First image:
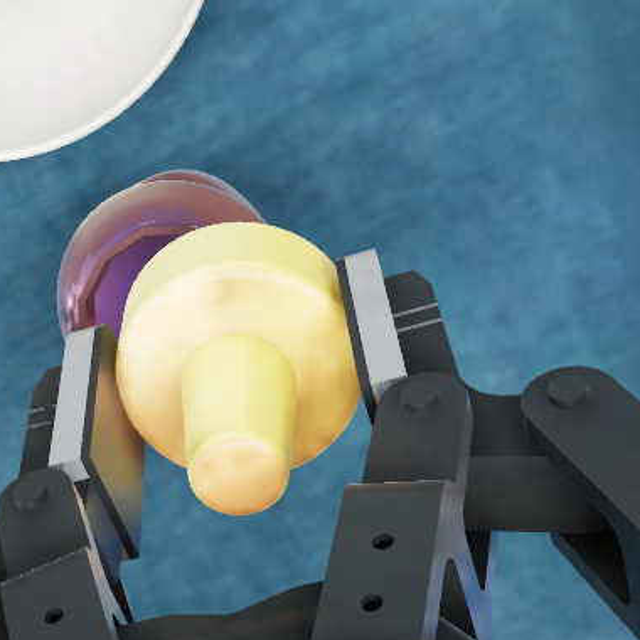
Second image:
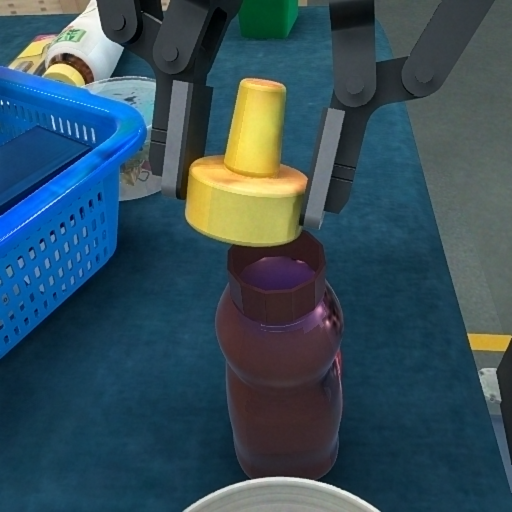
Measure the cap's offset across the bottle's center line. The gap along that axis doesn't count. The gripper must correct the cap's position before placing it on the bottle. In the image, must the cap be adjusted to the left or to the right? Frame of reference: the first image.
To the left
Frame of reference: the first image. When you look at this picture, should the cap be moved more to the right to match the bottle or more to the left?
left
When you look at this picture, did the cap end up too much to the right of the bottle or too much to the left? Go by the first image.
right
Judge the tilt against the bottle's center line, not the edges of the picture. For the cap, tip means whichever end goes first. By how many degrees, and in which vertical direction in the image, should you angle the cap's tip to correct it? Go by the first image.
23° down
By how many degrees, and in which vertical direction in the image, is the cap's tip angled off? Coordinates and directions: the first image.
23° up
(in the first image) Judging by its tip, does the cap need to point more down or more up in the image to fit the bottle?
down
